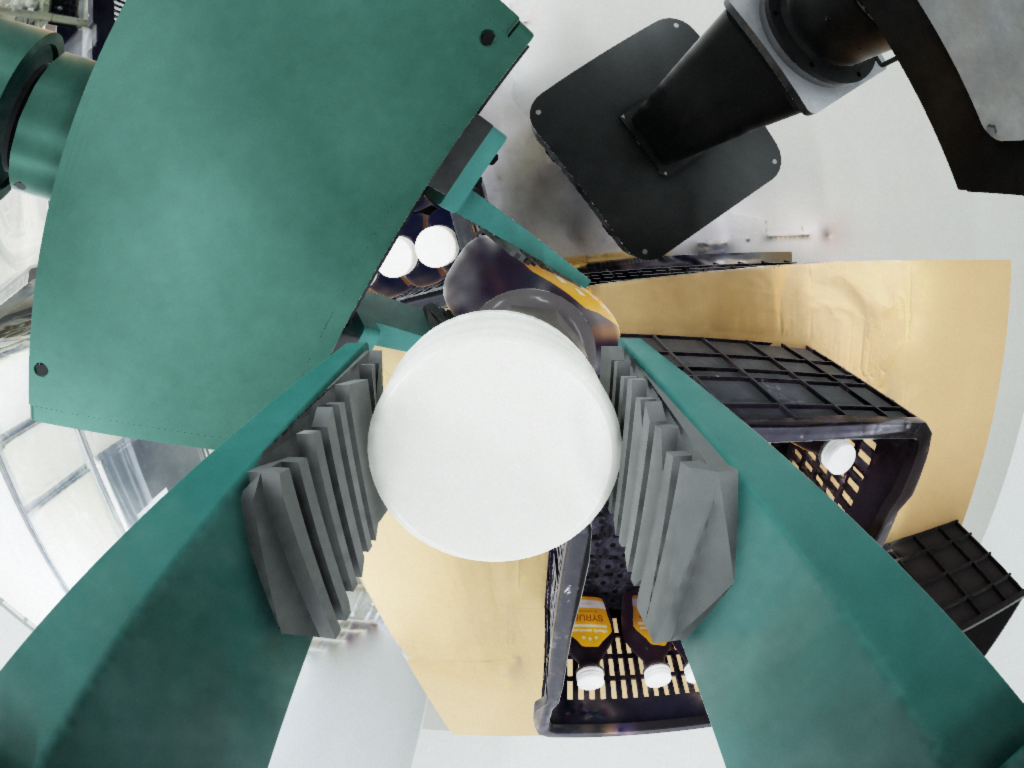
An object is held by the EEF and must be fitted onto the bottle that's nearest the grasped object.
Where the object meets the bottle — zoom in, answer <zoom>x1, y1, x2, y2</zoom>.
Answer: <zoom>300, 200, 700, 600</zoom>
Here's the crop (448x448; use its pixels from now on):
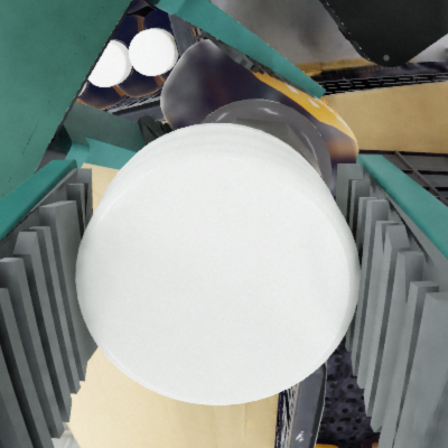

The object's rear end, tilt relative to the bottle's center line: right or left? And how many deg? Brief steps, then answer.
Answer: Leading end at (217, 239)
10 mm back along its center line: (217, 267)
If it were straight, that would be at (209, 268)
The difference has a component of 7.6 px right
At about 7.22 px/mm, that's 7.6 / 7.22 = 1.1 mm
Its rear end leans asin(1.1 / 10) = 6° that way, so its leading end points left
Answer: right, 6°

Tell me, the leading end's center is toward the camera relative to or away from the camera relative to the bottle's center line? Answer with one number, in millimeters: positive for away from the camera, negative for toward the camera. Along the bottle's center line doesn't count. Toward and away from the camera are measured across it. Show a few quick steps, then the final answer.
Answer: Leading end at (217, 239), bottle at (254, 197)
Gap along the axis ≈ 34.8 mm
Pushed straight on, it lands at (234, 176)
Its miss has a component of 17.1 px toward the camera
Scale that way ≈ 4.31 px/mm
Offset = 17.1 / 4.31 = 4.0 mm
Answer: -4.0
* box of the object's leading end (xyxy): [101, 122, 333, 338]
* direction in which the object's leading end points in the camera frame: [-0.04, -0.32, 0.95]
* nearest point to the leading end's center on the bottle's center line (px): (245, 268)
